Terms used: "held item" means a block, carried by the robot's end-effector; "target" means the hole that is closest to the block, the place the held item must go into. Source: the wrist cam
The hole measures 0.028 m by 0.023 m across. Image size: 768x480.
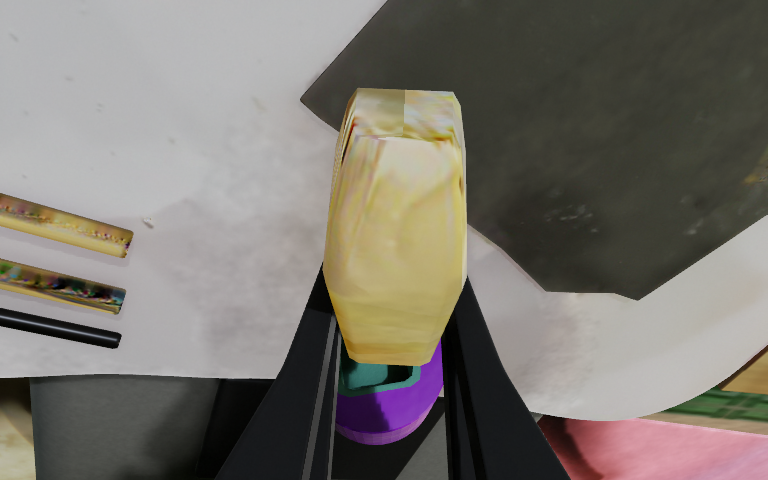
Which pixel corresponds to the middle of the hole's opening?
[374, 356]
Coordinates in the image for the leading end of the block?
[390, 330]
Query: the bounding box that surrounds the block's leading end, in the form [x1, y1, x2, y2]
[346, 295, 433, 367]
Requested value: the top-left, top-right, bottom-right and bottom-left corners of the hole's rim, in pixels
[335, 333], [404, 322], [415, 379], [343, 392]
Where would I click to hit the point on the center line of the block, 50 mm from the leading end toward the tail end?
[393, 278]
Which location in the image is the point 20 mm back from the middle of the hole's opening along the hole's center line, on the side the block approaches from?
[373, 342]
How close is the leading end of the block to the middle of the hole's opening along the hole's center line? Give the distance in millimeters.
Hard to tell when looking along the axis: about 34 to 55 mm. A side view would help.
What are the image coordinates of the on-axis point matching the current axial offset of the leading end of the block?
[373, 325]
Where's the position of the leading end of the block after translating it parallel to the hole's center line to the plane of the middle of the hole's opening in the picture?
[389, 359]
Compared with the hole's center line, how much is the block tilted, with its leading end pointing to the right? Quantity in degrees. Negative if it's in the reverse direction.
0
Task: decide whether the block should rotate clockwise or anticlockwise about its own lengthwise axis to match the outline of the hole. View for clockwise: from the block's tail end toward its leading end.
Anticlockwise
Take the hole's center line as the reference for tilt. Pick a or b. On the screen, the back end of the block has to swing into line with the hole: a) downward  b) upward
b
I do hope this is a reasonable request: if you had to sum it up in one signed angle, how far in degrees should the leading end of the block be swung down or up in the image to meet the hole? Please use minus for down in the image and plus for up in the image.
-3°
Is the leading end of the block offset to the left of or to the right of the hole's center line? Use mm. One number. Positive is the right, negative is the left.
5.7
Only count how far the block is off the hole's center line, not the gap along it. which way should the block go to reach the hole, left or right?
left
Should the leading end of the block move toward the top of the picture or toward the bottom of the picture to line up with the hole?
Up
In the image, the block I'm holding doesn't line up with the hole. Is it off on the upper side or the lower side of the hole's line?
lower
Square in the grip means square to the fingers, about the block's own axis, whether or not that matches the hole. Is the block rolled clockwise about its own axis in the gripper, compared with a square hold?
Yes
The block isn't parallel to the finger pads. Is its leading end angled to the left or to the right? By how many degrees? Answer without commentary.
0°
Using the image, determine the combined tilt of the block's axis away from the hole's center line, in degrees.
3°
